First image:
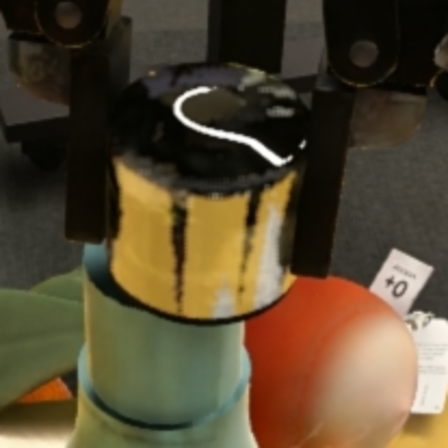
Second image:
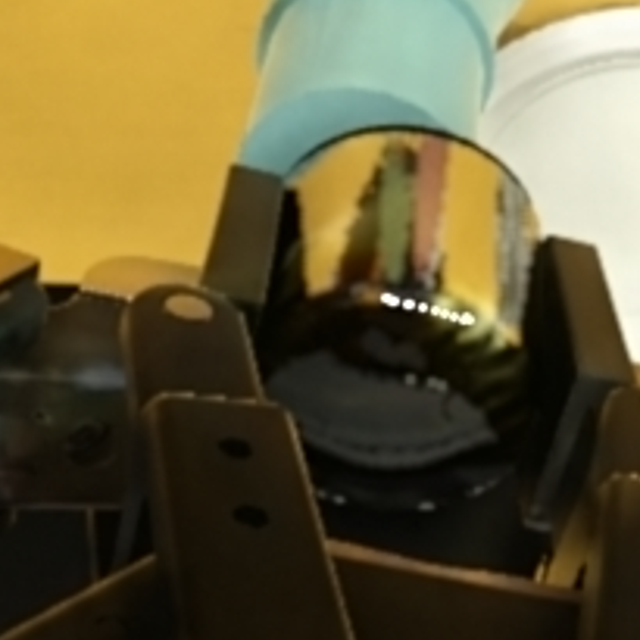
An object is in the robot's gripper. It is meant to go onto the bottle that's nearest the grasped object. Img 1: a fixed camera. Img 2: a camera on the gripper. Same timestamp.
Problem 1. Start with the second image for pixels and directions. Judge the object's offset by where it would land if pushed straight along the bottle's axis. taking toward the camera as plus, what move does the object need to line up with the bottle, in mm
+4.1 mm
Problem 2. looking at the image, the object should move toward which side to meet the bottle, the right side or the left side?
the left side
